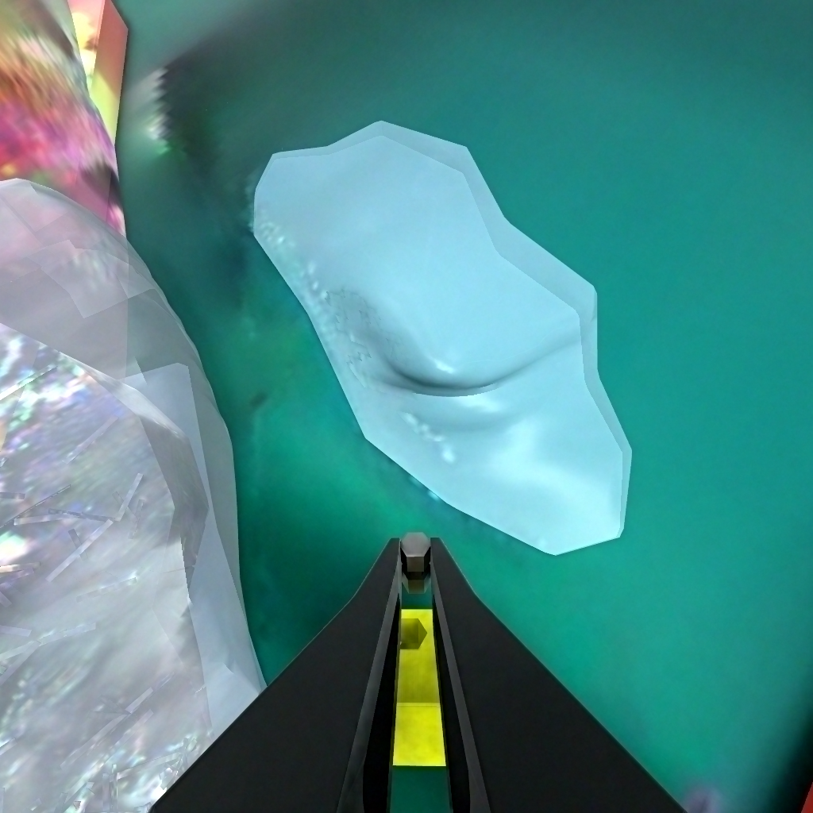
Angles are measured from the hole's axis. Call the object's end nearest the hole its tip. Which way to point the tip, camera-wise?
Toward the camera.

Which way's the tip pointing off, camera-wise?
Away from the camera.

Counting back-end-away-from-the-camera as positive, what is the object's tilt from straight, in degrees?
-15 degrees

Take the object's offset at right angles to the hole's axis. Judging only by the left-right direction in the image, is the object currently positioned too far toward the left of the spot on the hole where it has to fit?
No

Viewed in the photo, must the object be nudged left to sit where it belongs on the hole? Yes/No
Yes

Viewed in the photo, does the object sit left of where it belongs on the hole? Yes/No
No
